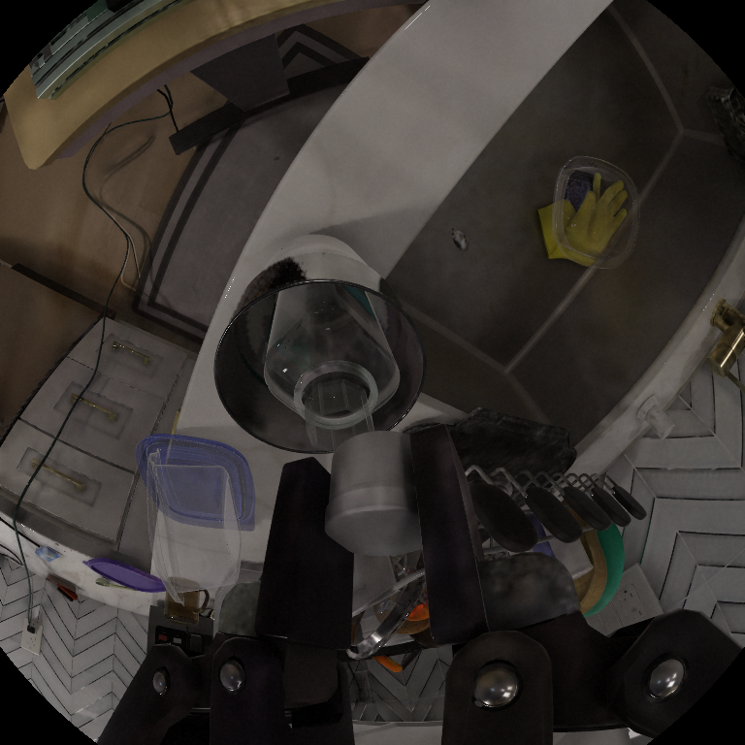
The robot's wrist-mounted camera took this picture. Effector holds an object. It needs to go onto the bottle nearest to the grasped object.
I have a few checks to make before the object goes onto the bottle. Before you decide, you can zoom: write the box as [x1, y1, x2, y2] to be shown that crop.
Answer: [250, 370, 450, 570]
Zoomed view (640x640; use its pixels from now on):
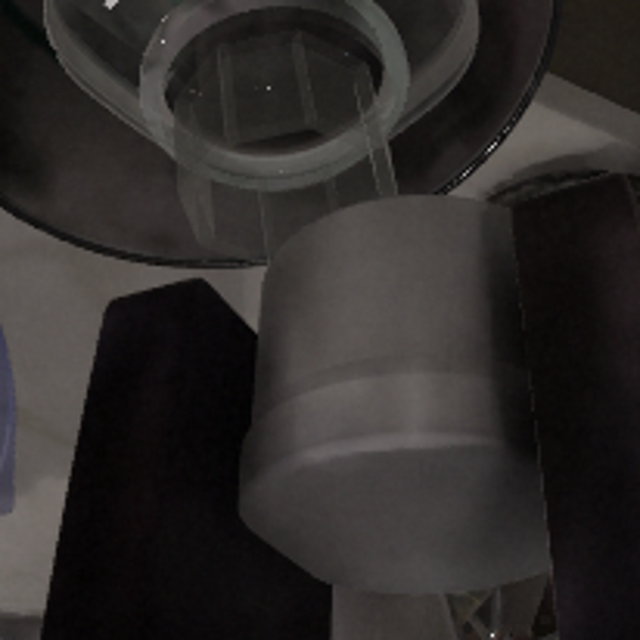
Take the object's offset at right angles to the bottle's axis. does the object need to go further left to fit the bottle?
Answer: yes
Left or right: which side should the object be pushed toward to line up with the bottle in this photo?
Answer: left
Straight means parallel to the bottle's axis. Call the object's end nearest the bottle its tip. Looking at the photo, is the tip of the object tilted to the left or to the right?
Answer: To the right.
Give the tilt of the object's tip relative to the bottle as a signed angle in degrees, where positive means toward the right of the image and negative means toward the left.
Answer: +10°
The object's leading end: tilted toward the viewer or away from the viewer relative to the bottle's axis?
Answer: away
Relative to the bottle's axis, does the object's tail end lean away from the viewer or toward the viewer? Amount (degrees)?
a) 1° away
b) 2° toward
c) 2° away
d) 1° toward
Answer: b
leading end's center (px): [420, 299]
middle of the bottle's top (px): [290, 198]
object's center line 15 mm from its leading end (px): [425, 480]
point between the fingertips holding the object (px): [398, 313]
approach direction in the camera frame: [-0.18, -0.59, 0.79]
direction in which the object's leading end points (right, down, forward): [0.00, -0.59, 0.81]
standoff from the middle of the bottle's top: 11.8 mm
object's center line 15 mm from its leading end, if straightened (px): [466, 477]
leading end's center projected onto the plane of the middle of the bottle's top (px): [391, 184]
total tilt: 10°
